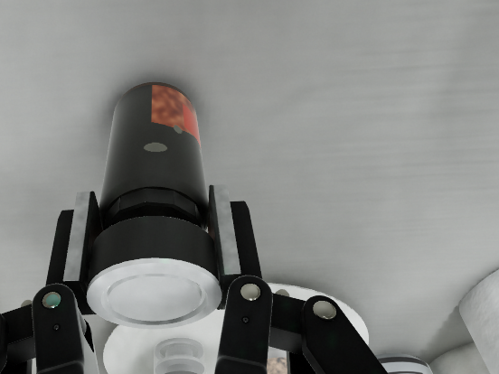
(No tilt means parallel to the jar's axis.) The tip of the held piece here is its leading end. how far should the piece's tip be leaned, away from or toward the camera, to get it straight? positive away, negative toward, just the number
+7°
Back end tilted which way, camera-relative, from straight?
Away from the camera.
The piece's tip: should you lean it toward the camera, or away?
away
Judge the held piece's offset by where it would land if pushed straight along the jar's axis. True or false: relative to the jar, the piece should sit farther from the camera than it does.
True
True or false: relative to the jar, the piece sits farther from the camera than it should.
False
